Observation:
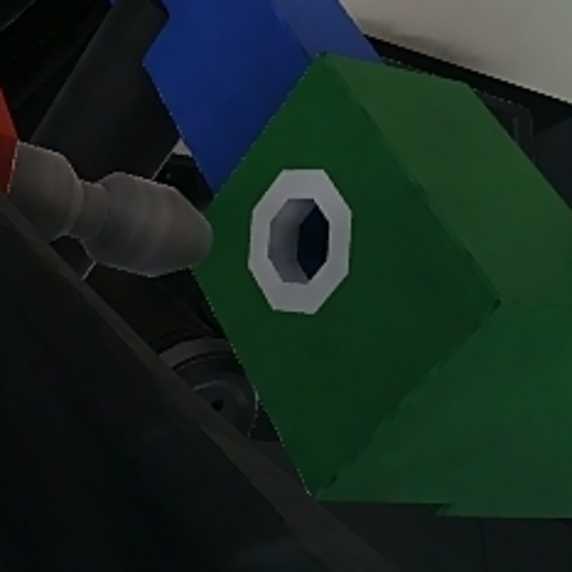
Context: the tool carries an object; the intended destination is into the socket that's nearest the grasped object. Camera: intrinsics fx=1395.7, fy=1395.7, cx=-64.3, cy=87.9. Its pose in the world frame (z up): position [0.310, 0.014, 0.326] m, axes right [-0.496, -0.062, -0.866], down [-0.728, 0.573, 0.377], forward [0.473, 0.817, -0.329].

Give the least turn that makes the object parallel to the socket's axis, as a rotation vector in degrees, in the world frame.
[-5, -5, 0]
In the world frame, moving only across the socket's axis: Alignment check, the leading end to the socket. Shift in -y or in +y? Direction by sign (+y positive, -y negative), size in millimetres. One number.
6.4
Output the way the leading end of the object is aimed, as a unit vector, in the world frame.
[-0.39, 0.48, -0.79]
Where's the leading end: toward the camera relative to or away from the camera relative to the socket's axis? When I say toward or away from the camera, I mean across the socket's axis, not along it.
toward
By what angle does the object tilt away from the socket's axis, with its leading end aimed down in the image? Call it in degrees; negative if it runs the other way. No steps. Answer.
6
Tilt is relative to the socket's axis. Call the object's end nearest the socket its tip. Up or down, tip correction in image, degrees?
Up 6°
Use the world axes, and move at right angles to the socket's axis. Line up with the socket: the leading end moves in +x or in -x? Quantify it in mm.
6.7 mm +x
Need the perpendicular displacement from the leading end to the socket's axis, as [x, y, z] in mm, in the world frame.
[6.7, 6.4, 0.6]
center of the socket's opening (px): [299, 240]
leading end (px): [199, 242]
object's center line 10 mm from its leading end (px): [78, 208]
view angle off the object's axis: 51°
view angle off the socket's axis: 47°
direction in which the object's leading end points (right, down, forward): [0.85, 0.26, 0.46]
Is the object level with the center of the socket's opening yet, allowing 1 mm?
no
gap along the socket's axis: 17.2 mm
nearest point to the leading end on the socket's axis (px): [119, 216]
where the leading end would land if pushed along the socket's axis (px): [387, 266]
